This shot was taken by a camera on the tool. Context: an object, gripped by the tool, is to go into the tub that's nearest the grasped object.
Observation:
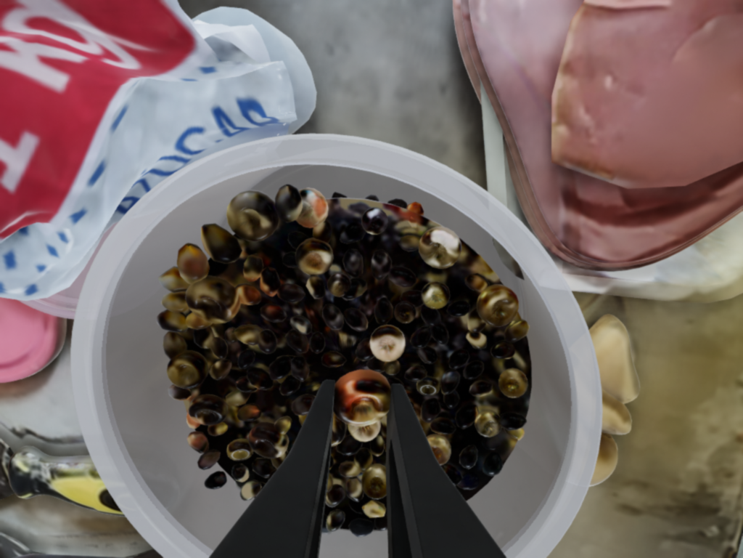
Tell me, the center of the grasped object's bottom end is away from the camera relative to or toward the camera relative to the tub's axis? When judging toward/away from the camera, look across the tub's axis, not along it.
toward
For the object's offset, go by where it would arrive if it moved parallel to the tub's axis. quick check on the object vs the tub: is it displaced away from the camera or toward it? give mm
toward the camera, 31 mm
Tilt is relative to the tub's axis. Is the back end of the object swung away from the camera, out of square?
Yes
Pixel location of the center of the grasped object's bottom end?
(360, 388)
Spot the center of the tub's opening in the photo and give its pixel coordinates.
(321, 418)
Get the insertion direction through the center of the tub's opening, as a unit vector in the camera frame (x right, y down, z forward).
[0.13, -0.25, 0.96]
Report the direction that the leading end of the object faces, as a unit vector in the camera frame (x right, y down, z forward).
[-0.13, -0.55, 0.83]
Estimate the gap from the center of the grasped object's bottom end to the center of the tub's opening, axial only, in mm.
26
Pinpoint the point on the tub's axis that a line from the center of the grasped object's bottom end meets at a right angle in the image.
(303, 461)
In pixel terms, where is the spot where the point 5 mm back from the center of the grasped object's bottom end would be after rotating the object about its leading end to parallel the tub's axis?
(357, 396)
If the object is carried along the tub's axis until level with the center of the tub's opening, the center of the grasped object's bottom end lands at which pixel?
(371, 353)
